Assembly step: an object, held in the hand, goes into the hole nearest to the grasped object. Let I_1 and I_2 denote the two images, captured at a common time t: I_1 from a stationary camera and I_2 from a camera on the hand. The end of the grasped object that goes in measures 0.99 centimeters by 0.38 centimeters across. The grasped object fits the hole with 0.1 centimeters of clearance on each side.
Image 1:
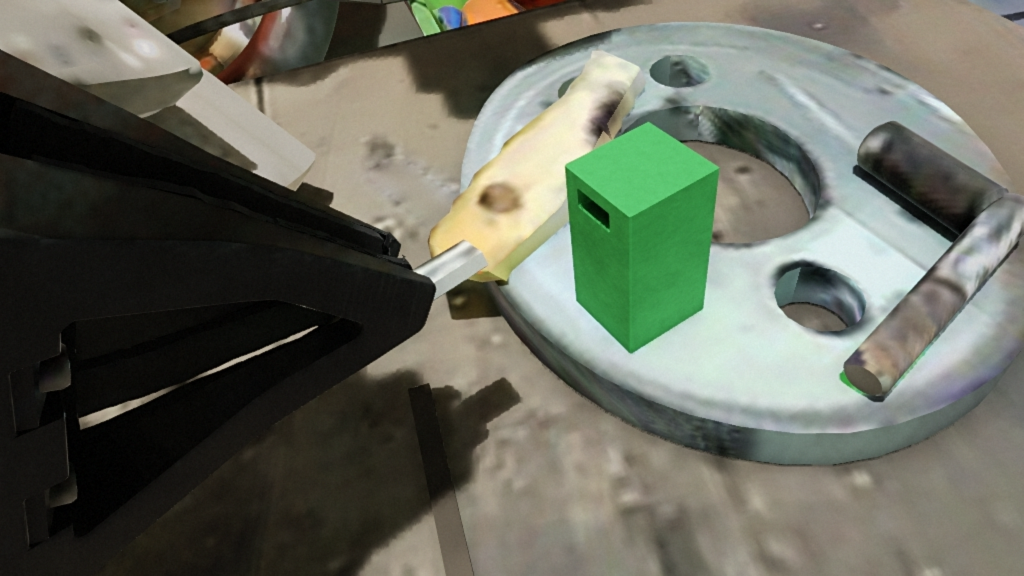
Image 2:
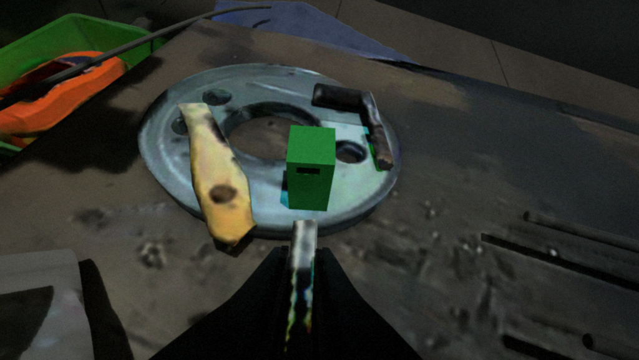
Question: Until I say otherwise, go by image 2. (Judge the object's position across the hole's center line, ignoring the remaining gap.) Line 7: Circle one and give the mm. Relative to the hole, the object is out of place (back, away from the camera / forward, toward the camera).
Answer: Forward, toward the camera, 6.3 mm
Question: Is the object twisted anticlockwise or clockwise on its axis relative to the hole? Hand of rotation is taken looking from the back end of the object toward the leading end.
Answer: anticlockwise
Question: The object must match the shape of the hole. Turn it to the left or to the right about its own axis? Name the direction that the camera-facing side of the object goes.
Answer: right
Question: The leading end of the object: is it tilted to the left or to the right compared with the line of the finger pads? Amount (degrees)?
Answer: 0°
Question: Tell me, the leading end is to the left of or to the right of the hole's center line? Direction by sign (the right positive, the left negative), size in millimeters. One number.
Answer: +0.5
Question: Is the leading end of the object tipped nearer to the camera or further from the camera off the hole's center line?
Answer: nearer
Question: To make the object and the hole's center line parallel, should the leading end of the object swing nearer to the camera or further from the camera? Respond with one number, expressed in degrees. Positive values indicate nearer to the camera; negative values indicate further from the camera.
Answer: -6
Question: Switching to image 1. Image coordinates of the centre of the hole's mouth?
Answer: [593, 210]
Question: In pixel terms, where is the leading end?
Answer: [476, 251]
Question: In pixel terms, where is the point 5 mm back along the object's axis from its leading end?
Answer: [456, 264]
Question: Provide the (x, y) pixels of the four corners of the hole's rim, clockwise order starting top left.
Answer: [577, 187], [609, 213], [609, 233], [578, 206]
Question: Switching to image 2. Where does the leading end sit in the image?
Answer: [305, 221]
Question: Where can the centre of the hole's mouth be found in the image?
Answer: [307, 171]
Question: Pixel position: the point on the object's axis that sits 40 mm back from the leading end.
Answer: [297, 333]
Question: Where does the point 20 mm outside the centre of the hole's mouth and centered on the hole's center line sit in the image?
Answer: [305, 206]
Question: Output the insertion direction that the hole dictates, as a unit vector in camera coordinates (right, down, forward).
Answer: [0.03, -0.82, 0.57]
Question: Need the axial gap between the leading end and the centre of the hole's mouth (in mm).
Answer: 30.3 mm
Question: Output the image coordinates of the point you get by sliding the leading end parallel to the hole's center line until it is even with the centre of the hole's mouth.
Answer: [309, 163]
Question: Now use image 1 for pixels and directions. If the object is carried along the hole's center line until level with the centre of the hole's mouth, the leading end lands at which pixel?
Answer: [593, 189]
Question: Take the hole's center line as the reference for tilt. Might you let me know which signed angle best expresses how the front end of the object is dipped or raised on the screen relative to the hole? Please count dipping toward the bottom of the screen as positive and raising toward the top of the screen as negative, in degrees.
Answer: -4°
